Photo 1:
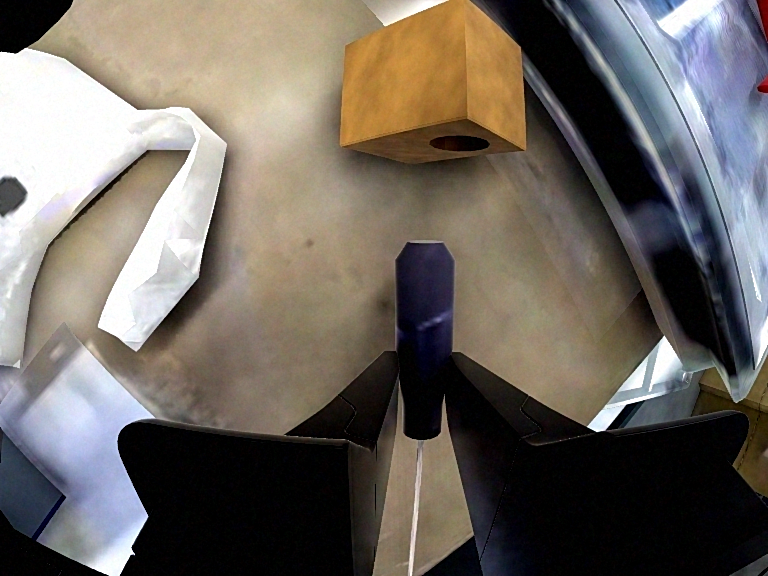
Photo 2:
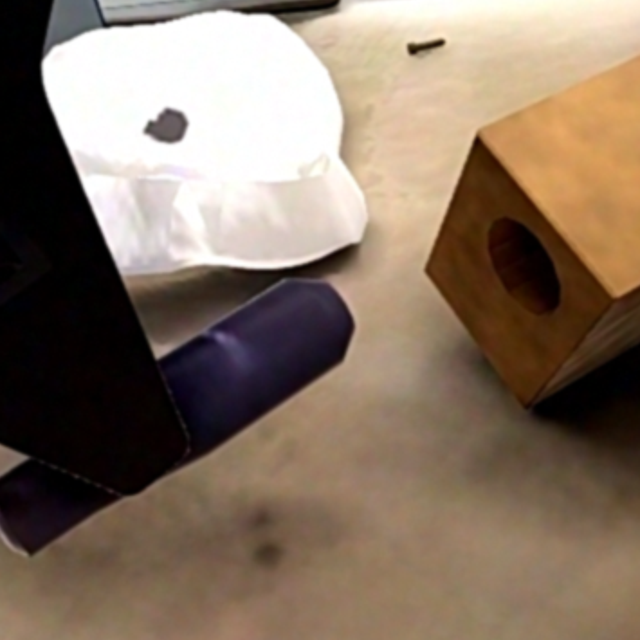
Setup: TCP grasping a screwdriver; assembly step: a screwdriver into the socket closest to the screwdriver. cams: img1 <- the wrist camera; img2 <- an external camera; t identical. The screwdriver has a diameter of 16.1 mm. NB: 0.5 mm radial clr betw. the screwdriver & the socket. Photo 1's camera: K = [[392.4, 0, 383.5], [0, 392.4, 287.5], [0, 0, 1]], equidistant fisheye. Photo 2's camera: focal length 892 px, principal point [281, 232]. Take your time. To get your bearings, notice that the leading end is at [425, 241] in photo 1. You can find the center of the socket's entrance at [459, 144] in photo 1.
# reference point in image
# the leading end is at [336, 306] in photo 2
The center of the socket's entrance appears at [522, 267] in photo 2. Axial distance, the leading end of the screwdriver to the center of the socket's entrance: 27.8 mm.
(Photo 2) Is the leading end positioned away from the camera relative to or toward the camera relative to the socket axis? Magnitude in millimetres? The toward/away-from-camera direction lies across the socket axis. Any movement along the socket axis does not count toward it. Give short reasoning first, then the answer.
Photo 2: leading end at [336, 306], socket at [522, 267]
Photo 1: leading end at [425, 241], socket at [459, 144]
Let g be the gap along the axis, d the offset away from photo 2's camera, and s the offset downward in photo 2
s ≈ -7.6 mm
In photo 2 it looks 27.4 mm out along the axis: 0.87 g + 0.49 d + 0.01 s = 27.4
In photo 1 it looks -8.4 mm across the axis (right is positive): -0.97 d + 0.25 s = -8.4
Solving: g = 27.8 mm, d = 6.7 mm
So: away, 6.7 mm
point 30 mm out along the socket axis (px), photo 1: [457, 251]
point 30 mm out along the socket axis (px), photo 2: [360, 351]
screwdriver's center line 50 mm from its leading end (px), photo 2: [49, 494]
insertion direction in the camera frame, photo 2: [0.87, -0.40, 0.29]
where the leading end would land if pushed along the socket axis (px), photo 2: [480, 234]
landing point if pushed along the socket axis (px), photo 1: [427, 138]
